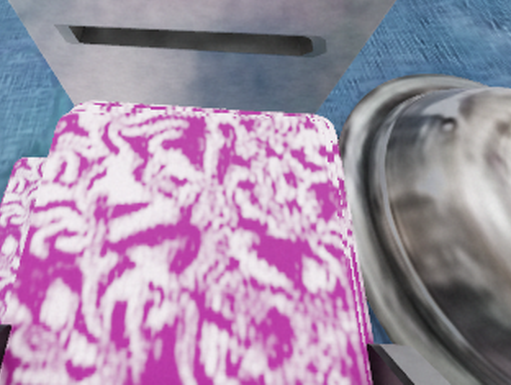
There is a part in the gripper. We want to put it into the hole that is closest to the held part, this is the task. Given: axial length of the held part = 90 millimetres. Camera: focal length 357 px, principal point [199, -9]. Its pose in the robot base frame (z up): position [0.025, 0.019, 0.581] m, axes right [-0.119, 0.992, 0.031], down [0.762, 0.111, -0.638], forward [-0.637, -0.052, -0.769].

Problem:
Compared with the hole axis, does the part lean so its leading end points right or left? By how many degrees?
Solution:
0 degrees
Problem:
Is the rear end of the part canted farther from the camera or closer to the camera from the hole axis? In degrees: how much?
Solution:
2 degrees farther
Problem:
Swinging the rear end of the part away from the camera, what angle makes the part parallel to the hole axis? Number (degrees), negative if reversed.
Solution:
-2
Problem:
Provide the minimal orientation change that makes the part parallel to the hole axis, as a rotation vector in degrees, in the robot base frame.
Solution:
[0, -2, 0]
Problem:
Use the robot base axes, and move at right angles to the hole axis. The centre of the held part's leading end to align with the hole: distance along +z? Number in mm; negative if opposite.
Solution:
-0.1
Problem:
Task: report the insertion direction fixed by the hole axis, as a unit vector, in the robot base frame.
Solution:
[-1.00, -0.07, 0.00]
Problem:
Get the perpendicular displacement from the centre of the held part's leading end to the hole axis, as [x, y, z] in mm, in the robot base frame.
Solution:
[0.2, -3.3, -0.1]
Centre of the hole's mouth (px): [192, 40]
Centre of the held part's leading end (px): [201, 109]
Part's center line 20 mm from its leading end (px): [196, 210]
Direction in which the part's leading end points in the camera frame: [0.05, -0.79, 0.61]
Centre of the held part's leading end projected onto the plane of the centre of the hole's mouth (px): [205, 40]
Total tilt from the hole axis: 2 degrees
